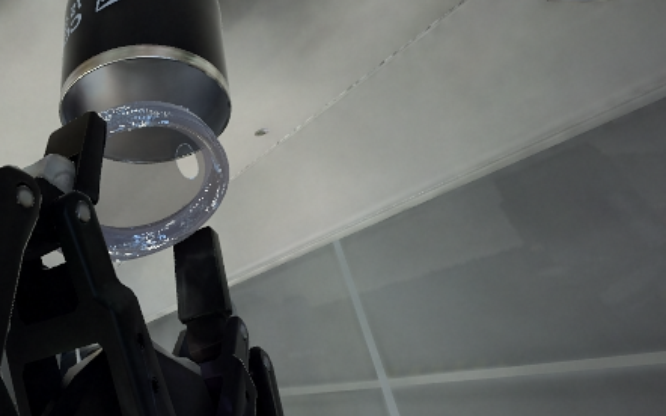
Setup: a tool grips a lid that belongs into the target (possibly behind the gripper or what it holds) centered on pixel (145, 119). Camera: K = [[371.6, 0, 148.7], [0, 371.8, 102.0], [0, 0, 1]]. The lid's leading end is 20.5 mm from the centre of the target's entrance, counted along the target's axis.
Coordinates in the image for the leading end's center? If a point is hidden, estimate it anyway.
[137, 170]
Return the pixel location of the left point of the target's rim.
[62, 120]
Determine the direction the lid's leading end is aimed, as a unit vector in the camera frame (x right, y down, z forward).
[-0.22, -0.49, 0.84]
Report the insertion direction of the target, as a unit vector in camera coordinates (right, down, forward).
[-0.03, -0.76, 0.65]
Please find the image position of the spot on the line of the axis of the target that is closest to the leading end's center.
[146, 157]
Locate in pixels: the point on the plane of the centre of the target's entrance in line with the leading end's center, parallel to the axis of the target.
[137, 133]
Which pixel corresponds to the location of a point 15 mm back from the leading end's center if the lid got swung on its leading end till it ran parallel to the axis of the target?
[137, 201]
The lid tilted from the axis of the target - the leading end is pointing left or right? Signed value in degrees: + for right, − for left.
-11
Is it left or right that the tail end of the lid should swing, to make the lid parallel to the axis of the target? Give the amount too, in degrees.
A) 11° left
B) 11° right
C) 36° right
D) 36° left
A
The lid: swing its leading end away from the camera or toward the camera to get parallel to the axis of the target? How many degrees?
Toward, 19°
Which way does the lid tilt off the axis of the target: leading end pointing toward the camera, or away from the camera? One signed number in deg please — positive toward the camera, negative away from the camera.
-19
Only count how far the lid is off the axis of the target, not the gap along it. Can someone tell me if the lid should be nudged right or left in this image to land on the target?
It should be nudged right.
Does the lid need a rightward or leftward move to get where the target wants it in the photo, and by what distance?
Rightward, 4.3 mm
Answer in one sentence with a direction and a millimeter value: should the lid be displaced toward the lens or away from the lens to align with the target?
It should be displaced 10.9 mm toward the lens.
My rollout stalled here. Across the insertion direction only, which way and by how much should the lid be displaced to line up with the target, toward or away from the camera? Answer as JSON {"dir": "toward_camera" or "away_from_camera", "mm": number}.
{"dir": "toward_camera", "mm": 10.9}
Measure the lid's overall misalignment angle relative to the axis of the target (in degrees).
22°
